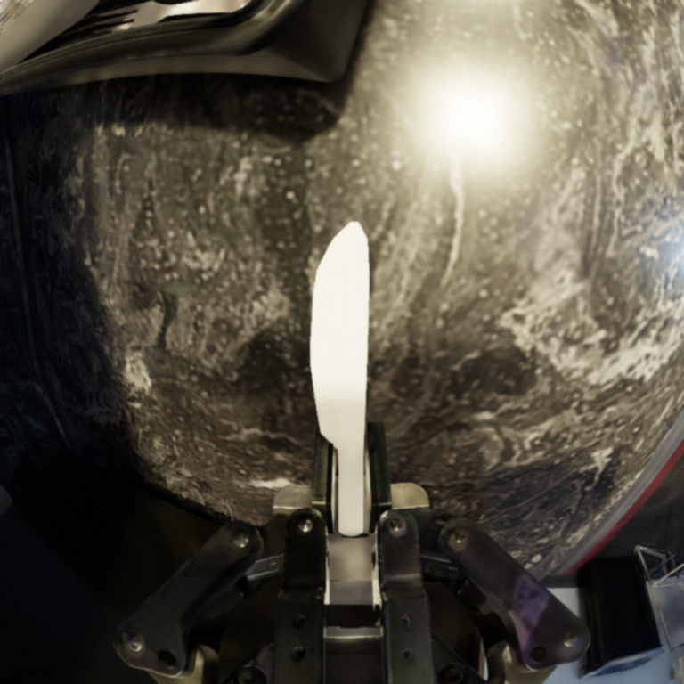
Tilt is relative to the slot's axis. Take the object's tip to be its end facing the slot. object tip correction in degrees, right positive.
2

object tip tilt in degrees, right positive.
-2

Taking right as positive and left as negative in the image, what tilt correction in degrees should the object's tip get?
2°

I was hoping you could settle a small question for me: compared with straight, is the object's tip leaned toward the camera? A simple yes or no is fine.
No

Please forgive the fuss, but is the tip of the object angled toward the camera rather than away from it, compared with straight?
No

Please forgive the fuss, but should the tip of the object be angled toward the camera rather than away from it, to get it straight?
Yes

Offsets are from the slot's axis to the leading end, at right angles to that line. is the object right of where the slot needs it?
no
